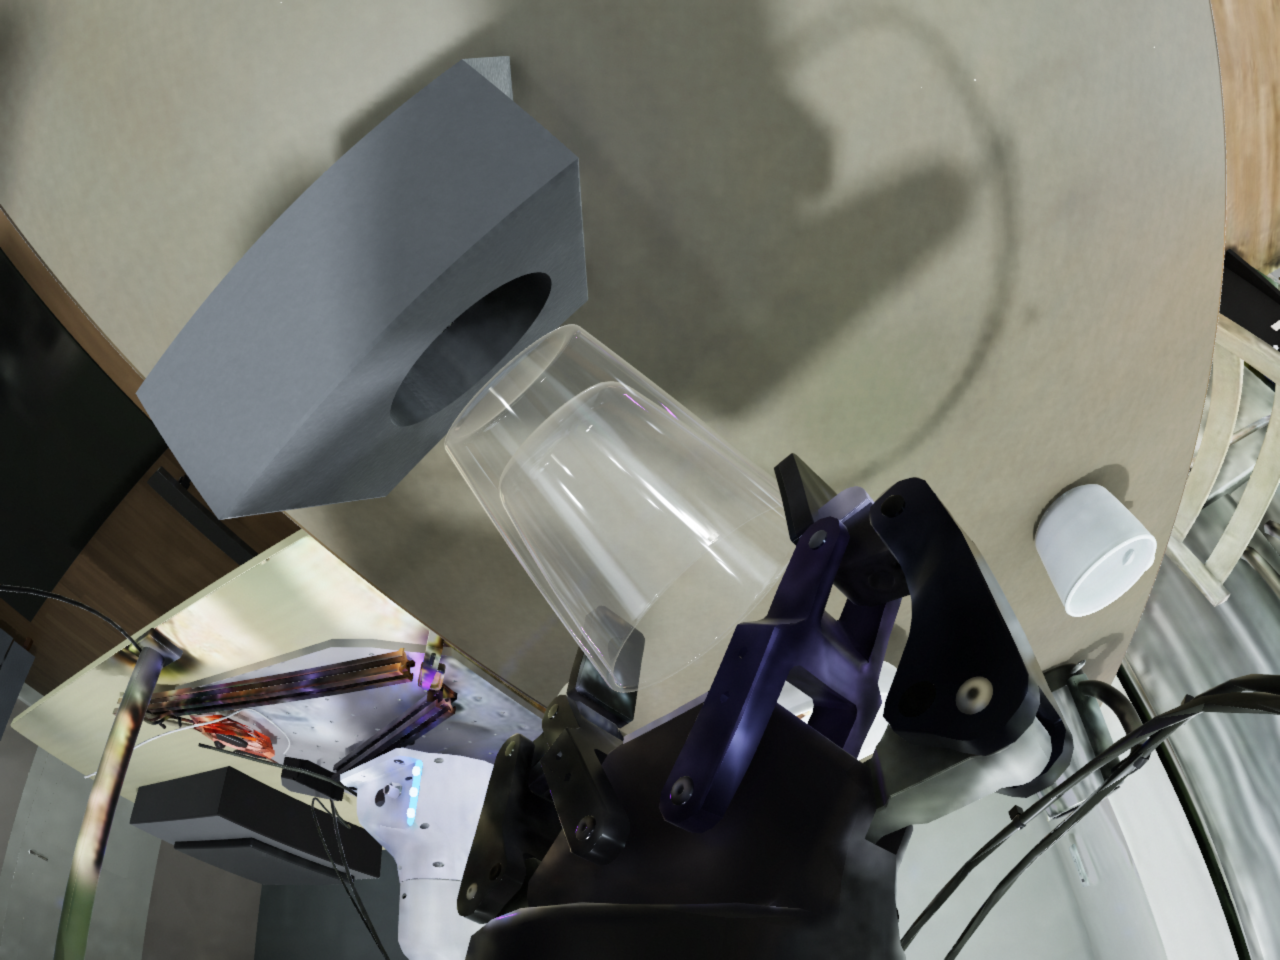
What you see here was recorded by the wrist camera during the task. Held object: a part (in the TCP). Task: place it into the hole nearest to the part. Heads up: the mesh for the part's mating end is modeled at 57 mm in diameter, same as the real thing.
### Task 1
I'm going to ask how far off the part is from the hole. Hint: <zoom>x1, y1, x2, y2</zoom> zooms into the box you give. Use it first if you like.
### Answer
<zoom>300, 170, 770, 640</zoom>
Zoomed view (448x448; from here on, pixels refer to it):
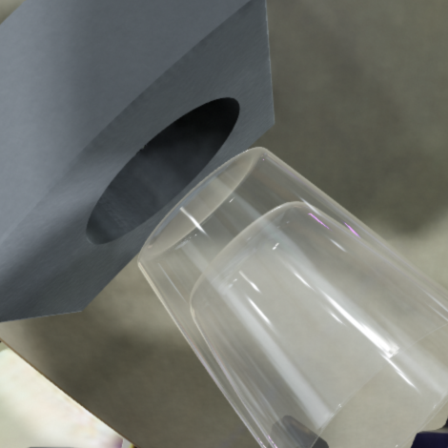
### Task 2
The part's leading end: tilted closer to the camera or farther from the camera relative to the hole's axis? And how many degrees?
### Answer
closer, 1°
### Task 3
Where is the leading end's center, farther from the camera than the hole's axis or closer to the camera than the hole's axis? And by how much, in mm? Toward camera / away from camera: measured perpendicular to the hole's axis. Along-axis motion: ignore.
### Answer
farther, 4 mm
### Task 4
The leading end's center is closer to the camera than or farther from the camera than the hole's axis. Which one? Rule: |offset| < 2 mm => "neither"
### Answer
farther
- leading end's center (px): [200, 205]
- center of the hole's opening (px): [164, 173]
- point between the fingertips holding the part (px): [386, 353]
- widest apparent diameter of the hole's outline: 204 px
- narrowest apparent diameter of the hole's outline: 58 px
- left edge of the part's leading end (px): [138, 265]
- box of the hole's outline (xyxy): [85, 97, 239, 244]
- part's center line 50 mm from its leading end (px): [316, 330]
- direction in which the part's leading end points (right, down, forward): [-0.68, -0.73, -0.07]
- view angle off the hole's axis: 73°
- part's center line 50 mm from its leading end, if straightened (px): [318, 329]
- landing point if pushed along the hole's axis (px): [170, 173]
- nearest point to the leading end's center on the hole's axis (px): [195, 205]
